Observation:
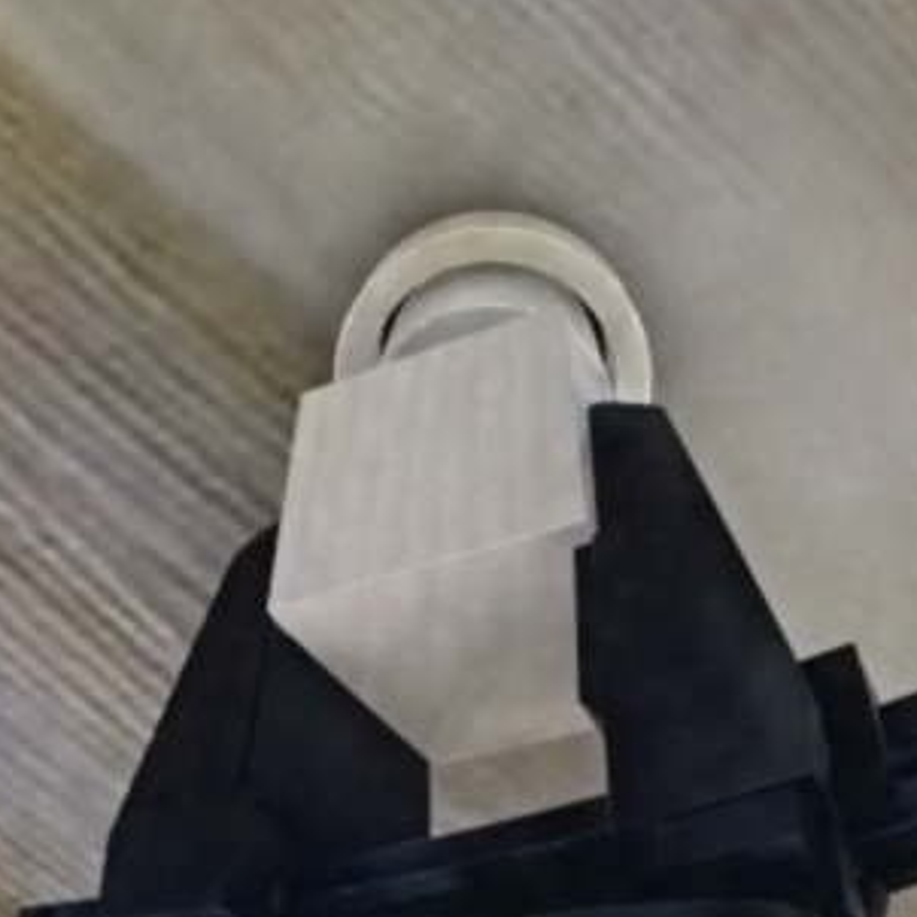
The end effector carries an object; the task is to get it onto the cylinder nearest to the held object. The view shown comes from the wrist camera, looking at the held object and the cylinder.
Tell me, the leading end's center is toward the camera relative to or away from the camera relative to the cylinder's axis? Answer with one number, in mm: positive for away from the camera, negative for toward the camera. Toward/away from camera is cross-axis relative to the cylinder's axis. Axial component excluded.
-0.5

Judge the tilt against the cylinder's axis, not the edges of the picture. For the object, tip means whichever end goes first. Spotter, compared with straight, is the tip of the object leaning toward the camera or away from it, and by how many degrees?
Toward the camera, 23°

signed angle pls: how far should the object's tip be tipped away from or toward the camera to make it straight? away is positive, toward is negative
+23°

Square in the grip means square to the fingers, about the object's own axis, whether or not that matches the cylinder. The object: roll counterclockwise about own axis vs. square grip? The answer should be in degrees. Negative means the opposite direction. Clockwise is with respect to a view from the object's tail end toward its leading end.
-5

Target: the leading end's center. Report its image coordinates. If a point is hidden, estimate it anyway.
(483, 445)

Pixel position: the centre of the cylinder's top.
(490, 425)

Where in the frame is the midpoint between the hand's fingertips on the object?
(493, 531)

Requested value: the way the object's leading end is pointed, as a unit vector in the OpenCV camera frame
[0.01, -0.58, 0.81]

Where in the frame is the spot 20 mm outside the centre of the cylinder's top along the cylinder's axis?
(488, 490)

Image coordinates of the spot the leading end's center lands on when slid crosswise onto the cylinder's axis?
(489, 450)

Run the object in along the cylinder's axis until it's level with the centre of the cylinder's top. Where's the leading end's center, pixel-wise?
(484, 420)
